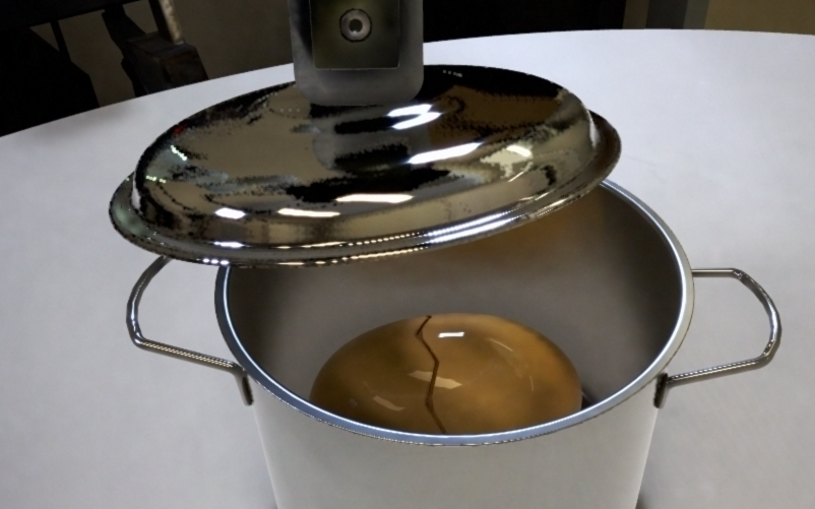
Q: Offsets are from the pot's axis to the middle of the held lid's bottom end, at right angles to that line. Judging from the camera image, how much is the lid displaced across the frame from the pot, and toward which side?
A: 16 mm toward the left
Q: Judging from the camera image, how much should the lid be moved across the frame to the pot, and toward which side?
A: 16 mm toward the right
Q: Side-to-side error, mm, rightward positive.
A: -16 mm
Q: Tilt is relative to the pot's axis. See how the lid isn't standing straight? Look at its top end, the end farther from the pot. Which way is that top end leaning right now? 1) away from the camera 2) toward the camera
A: 1
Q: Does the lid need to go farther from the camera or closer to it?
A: Closer to the camera, by 9 mm.
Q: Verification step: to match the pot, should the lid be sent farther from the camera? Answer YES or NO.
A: NO
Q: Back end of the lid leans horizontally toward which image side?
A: Left
